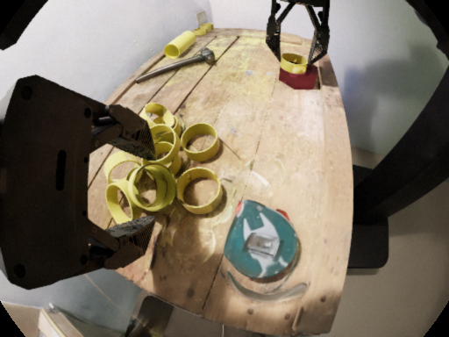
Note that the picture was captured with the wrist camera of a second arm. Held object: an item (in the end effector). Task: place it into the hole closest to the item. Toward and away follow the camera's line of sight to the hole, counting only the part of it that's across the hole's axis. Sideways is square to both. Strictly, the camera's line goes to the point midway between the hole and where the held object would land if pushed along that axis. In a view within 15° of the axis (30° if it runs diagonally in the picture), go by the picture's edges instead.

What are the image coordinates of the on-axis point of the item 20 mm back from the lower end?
x=294, y=58
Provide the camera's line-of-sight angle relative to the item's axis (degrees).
62 degrees
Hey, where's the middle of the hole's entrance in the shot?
x=299, y=66
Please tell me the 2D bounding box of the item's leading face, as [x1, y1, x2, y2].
[280, 61, 305, 74]
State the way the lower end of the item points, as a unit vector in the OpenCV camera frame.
[0.08, 0.46, 0.88]
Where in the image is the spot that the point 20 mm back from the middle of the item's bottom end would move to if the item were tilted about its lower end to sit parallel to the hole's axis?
x=294, y=58
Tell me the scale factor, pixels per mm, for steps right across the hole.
0.5
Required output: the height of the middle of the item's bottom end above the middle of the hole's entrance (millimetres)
4.5 mm
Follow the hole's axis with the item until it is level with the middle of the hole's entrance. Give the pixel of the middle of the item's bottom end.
x=292, y=69
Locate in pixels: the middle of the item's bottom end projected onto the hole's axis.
x=300, y=64
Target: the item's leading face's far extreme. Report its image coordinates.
x=294, y=61
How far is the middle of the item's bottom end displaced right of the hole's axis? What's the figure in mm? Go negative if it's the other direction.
-13.5
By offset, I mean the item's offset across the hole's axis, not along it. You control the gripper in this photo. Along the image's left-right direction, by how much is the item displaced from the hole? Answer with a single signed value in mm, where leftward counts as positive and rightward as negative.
+13.5 mm
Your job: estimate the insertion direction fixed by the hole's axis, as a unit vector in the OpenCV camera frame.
[0.09, 0.52, 0.85]
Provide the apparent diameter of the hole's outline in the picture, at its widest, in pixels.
27 px
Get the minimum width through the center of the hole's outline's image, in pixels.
10 px
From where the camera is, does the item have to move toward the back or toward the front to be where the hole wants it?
back
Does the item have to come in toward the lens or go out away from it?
out
